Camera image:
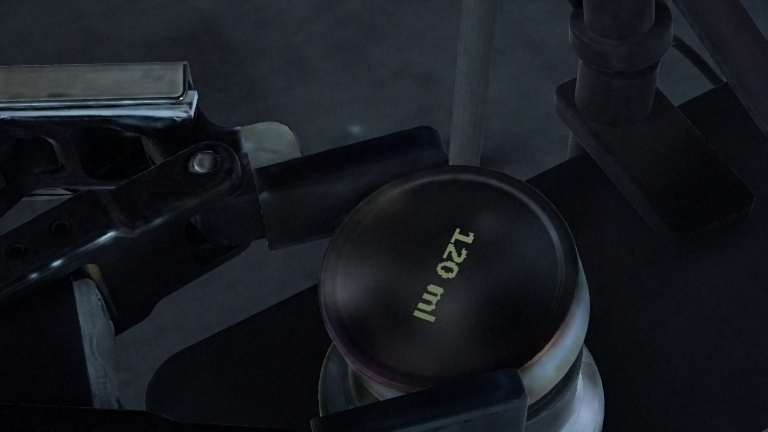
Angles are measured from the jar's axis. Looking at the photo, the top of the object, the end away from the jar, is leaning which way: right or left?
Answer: left
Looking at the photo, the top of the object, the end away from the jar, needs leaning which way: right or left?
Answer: right
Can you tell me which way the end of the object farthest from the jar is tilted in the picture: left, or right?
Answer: Left
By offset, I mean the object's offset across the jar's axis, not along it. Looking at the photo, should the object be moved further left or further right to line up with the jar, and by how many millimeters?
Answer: Further right, 0.7 mm
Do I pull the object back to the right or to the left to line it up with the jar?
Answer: right
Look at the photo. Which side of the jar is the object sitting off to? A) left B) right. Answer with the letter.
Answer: A
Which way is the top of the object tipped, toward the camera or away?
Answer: toward
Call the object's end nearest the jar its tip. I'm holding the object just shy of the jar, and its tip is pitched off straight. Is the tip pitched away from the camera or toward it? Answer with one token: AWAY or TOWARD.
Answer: AWAY
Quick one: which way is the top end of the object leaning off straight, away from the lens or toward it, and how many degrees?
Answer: Toward the lens, 11°
